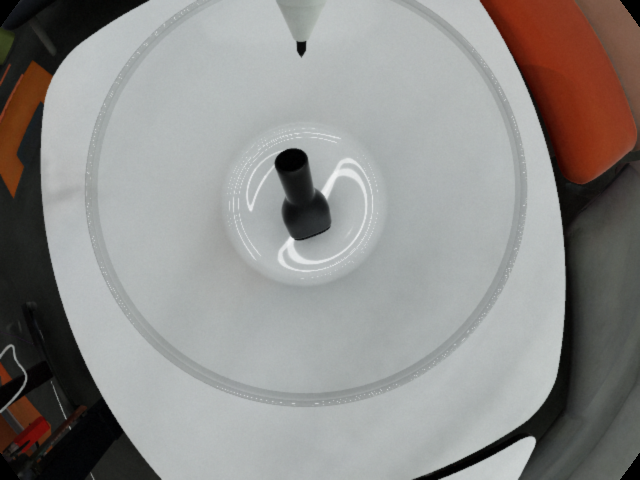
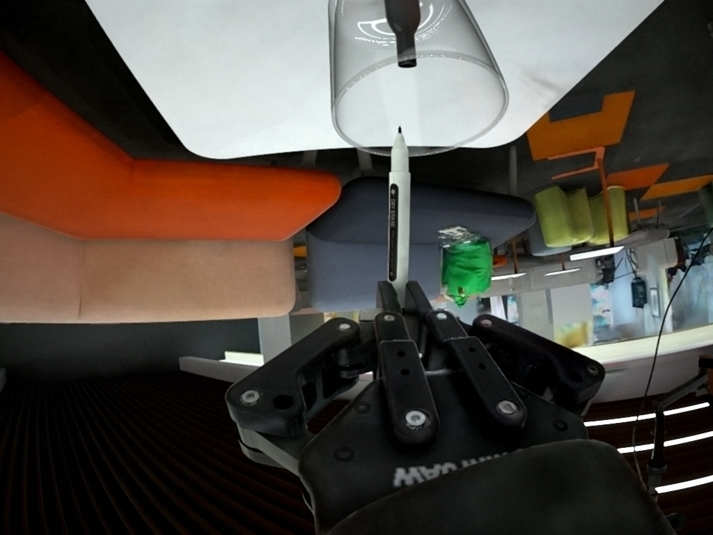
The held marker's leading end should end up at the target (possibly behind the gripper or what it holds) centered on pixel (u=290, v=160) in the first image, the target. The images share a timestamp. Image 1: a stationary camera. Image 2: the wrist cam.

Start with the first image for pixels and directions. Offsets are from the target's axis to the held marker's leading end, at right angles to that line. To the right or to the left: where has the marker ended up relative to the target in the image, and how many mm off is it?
To the right, 8 mm

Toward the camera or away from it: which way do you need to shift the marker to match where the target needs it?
Away

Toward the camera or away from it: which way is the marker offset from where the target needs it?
Toward

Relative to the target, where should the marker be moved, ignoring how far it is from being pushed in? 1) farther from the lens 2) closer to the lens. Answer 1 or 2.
1

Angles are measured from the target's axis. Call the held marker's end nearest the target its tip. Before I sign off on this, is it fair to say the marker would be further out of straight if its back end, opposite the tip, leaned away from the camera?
No

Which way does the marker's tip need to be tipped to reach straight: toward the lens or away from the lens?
Toward the lens, by 11°.

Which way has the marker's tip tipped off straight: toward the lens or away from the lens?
Away from the lens, by 11°.

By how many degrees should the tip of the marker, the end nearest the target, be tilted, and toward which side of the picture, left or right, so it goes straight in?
7° to the right
